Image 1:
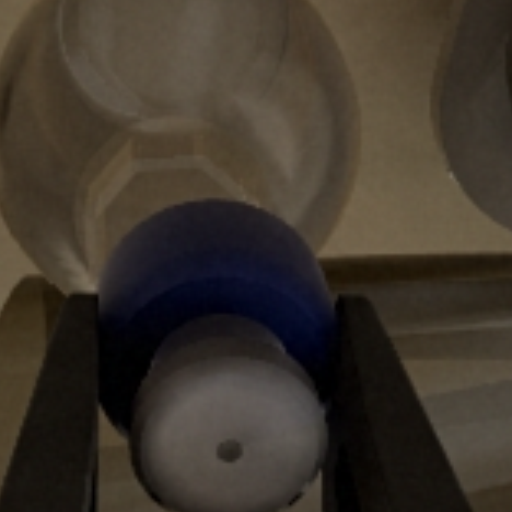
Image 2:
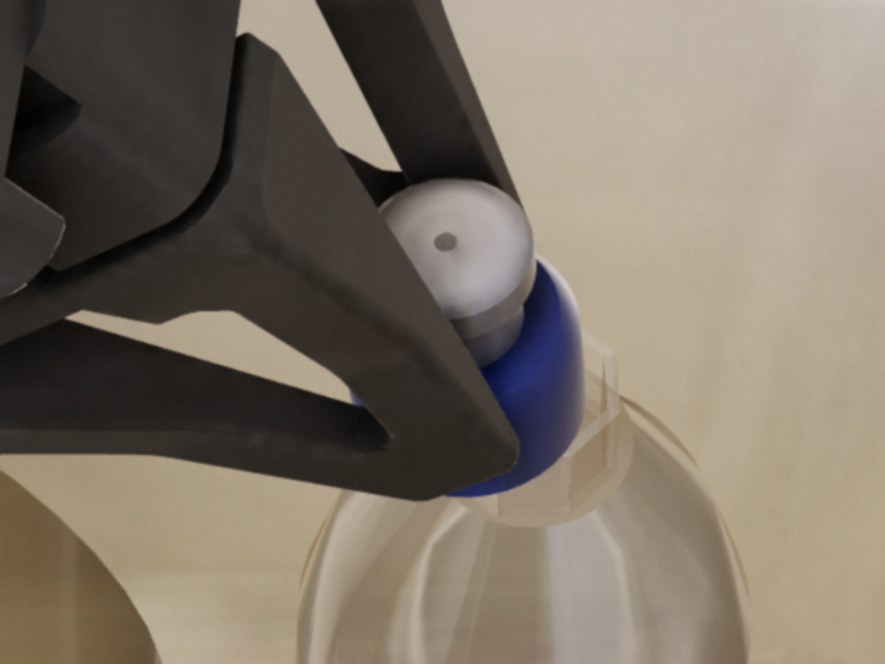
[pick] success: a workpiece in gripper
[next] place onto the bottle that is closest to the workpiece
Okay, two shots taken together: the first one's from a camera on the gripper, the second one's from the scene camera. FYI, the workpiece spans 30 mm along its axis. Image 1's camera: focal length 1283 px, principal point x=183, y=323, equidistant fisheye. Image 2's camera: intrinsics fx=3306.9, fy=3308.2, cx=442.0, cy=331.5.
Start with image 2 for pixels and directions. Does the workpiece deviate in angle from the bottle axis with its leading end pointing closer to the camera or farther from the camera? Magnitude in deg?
1° farther

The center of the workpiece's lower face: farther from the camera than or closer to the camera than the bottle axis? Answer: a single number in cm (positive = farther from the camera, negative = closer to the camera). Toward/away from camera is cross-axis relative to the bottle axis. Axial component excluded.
-0.41

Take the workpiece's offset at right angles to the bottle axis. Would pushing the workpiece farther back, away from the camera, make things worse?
No

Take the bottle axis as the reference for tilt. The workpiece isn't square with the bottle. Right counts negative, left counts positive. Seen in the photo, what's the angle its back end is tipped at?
5°

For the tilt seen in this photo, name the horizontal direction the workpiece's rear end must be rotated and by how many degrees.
Right, 5°
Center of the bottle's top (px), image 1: x=173, y=242
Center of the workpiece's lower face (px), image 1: x=211, y=309
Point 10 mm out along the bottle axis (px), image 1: x=174, y=270
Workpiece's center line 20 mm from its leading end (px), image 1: x=222, y=397
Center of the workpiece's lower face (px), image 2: x=470, y=396
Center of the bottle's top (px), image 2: x=531, y=384
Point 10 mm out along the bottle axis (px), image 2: x=533, y=334
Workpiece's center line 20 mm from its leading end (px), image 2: x=454, y=296
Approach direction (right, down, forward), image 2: [0.00, 0.58, 0.82]
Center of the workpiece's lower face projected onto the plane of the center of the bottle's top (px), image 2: x=470, y=412
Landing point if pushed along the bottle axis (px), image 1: x=210, y=299

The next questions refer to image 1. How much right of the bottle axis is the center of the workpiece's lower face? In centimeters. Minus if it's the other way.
0.38
